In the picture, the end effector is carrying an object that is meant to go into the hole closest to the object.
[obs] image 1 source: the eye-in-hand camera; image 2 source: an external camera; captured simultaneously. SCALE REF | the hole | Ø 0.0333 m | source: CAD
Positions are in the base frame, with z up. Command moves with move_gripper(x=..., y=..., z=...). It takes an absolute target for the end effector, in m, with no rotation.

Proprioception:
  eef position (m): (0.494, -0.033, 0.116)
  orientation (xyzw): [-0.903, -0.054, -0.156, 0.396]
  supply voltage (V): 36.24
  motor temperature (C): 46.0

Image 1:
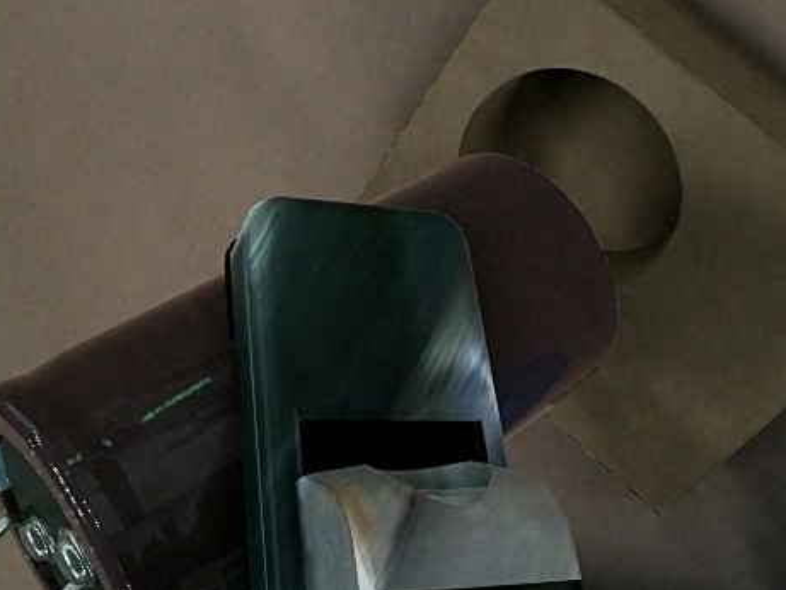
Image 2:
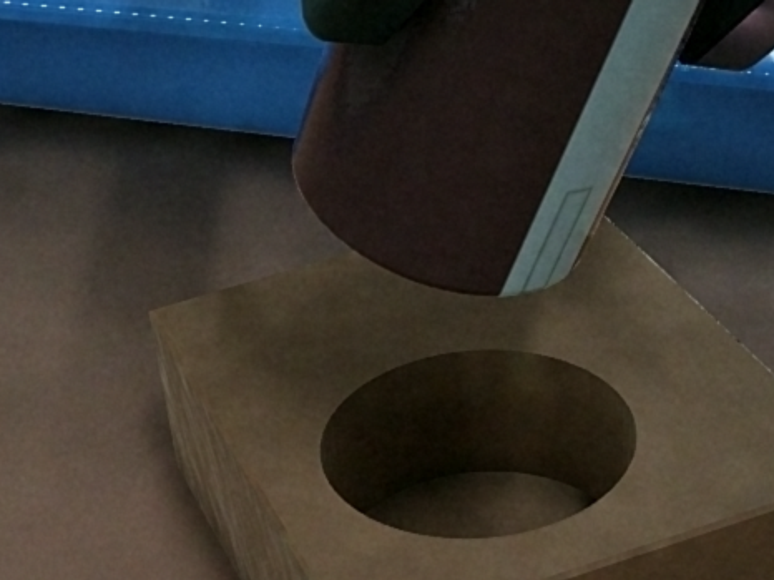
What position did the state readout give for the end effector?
(0.494, -0.033, 0.116)
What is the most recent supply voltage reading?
36.24 V
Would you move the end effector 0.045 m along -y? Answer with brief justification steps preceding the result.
Now at (0.494, -0.033, 0.116)
Move by (0.000, -0.045, 0.000)
x: 0.494 + 0.000 = 0.494
y: -0.033 - 0.045 = -0.078
z: 0.116 + 0.000 = 0.116
Answer: move_gripper(x=0.494, y=-0.078, z=0.116)
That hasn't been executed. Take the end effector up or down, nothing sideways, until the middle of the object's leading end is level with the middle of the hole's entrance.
move_gripper(x=0.494, y=-0.033, z=0.090)
